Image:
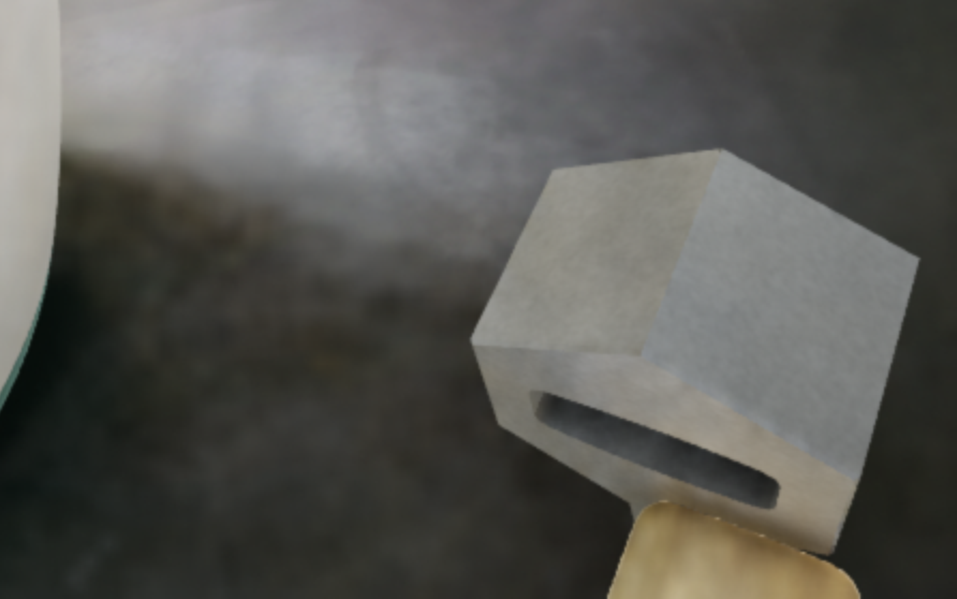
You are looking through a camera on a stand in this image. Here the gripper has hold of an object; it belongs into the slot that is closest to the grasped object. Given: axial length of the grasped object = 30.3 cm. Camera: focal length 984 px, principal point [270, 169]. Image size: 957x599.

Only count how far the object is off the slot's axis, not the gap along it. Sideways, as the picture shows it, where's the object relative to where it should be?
Too far right
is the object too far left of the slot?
no
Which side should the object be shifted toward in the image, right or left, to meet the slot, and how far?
Left, 14 mm
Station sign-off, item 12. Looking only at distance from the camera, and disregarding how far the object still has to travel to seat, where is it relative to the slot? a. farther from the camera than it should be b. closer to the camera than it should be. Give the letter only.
a
